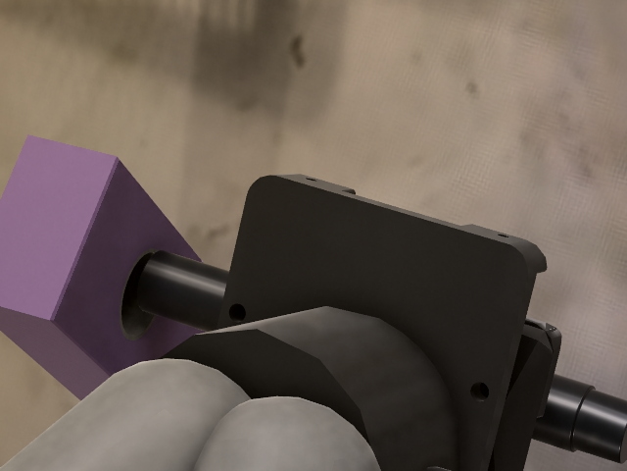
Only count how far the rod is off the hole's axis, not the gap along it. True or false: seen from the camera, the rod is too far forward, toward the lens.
False
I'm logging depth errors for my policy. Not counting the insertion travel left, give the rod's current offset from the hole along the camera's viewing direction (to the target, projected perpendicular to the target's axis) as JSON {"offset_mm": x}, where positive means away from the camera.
{"offset_mm": 2}
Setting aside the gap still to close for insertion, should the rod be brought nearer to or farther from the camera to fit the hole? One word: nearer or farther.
nearer
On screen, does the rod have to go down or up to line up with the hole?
Down
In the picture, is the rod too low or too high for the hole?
It's too high in the picture.
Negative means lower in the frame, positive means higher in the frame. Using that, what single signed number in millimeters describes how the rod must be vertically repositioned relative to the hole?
-4 mm
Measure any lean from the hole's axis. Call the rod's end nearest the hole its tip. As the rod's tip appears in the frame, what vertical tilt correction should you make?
Tip tilted down
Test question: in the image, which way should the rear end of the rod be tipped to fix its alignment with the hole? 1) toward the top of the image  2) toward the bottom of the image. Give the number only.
1
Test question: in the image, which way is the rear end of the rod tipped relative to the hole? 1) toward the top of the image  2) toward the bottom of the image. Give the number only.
2
